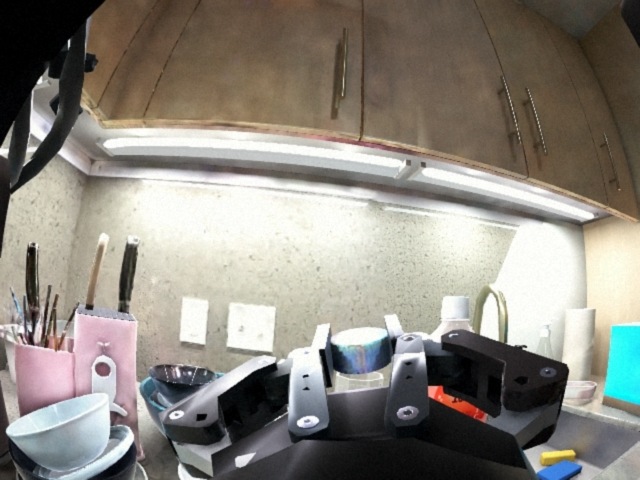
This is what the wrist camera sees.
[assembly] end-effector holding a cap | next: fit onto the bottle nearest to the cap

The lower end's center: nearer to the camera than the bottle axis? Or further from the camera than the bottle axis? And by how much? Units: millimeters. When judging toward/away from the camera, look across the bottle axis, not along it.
Unclear from this view: somewhere between 5.0 mm nearer and 6.0 mm further. I'd look again from closer, or from another side.
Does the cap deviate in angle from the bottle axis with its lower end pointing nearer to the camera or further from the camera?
Further
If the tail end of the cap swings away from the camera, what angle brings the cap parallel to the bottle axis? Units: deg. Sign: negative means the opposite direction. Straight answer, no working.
11
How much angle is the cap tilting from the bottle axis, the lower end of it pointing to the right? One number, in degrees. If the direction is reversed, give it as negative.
11
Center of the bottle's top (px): (359, 374)
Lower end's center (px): (361, 362)
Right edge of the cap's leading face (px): (392, 358)
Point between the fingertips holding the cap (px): (359, 335)
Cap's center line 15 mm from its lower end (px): (358, 337)
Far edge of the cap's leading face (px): (361, 351)
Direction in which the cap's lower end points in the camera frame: [0.14, 0.99, -0.04]
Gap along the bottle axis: 8.2 mm
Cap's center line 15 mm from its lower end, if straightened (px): (364, 335)
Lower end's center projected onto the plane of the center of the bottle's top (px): (360, 376)
